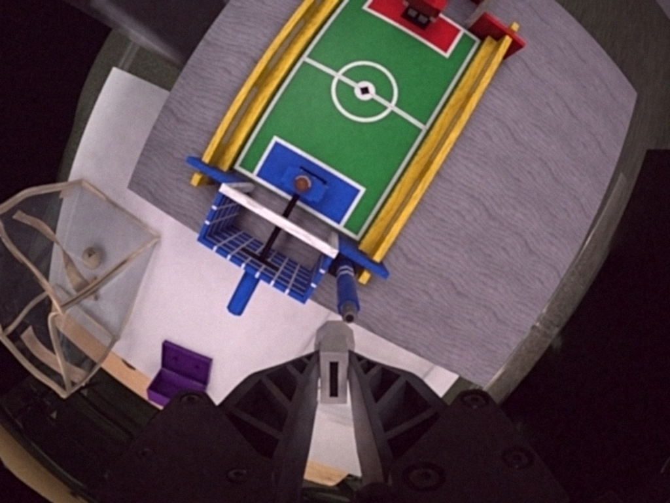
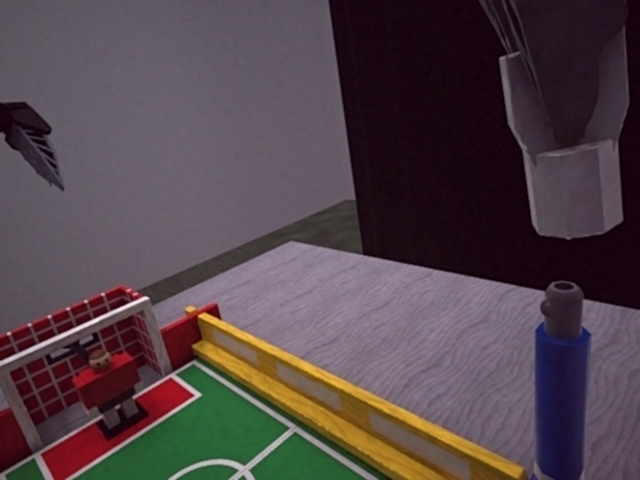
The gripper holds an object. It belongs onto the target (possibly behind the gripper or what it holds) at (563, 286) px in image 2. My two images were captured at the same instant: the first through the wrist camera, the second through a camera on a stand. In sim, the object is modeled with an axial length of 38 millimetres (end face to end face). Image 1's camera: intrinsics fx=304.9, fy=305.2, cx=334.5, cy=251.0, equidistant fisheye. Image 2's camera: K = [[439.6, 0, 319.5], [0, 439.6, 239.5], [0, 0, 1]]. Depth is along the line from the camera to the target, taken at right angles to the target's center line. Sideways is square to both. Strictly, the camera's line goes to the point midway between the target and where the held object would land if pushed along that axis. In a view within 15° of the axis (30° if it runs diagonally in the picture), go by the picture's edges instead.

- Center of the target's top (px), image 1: [349, 318]
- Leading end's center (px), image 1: [334, 336]
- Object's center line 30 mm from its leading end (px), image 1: [334, 368]
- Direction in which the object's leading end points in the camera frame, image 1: [0.01, -0.11, 0.99]
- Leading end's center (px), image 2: [575, 223]
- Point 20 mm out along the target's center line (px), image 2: [566, 209]
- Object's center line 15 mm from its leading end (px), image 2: [568, 157]
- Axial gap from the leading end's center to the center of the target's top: 19.1 mm
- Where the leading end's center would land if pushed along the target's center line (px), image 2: [572, 300]
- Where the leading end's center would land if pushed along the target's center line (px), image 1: [335, 318]

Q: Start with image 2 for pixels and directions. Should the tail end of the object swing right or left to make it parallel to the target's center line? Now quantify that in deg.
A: Right, 6°

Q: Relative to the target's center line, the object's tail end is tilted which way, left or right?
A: Left

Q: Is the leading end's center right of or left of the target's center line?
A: Right

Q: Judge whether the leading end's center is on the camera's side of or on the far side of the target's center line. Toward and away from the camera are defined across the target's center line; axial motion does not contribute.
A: Camera's side

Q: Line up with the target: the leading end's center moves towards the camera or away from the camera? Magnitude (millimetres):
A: Away, 7.1 mm
